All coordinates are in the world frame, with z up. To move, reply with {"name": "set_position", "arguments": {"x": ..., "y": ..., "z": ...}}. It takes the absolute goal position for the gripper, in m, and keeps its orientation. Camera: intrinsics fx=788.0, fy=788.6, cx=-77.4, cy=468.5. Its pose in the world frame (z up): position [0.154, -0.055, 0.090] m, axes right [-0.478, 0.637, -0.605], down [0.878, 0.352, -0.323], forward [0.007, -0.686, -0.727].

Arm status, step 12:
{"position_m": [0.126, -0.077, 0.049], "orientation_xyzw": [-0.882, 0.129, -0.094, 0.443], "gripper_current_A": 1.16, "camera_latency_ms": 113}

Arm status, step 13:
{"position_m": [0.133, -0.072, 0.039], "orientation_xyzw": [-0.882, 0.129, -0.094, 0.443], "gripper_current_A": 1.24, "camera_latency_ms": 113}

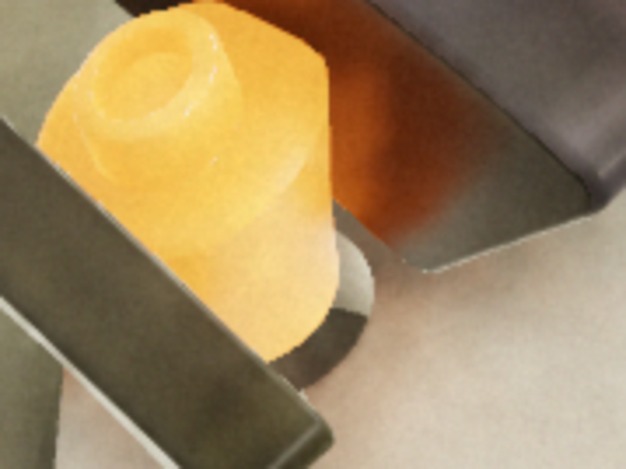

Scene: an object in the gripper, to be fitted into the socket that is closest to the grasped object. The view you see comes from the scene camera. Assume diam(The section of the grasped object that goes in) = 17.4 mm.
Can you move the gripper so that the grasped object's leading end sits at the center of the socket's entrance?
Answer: {"name": "set_position", "arguments": {"x": 0.133, "y": -0.072, "z": 0.034}}
